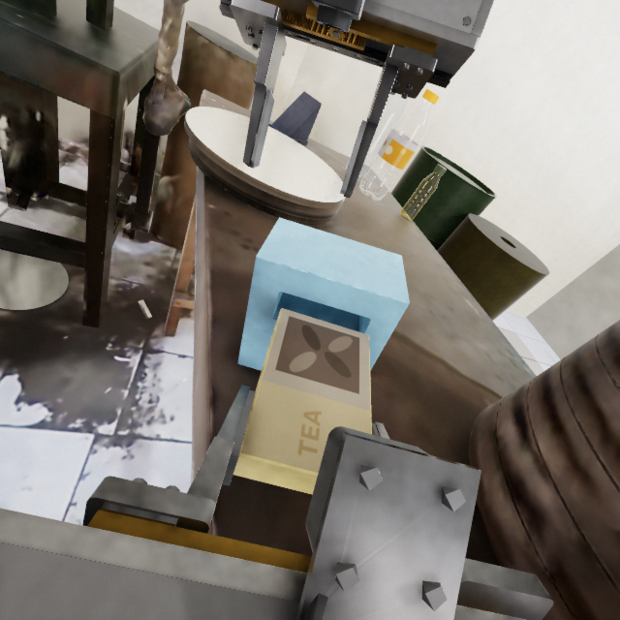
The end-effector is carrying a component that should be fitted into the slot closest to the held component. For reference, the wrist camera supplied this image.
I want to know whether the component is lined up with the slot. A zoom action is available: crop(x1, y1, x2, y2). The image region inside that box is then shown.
crop(160, 190, 490, 520)
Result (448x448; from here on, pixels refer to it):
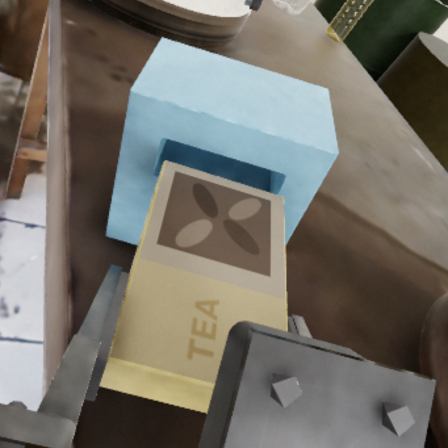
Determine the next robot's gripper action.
Swing the component's tail end 2° left and 3° toward the camera, pivoting on its leading end. Turn it 3° counterclockwise, as seen from its tail end. Move the component 1.8 mm left and 4.1 mm toward the camera. Then push it straight in.
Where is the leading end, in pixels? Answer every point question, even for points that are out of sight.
(218, 192)
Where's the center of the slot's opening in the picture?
(218, 175)
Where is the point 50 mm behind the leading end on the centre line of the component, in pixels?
(205, 285)
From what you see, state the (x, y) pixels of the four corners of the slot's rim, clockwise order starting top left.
(161, 137), (287, 175), (269, 210), (152, 175)
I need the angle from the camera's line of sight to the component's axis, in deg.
45°
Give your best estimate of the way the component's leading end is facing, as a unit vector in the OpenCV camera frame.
[0.12, -0.65, 0.75]
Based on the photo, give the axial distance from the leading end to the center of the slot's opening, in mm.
7.7 mm
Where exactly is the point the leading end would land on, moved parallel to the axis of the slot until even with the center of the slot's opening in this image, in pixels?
(220, 182)
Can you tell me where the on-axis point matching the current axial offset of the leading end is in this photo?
(215, 185)
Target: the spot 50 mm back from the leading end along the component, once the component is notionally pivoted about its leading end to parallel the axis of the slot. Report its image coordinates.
(202, 280)
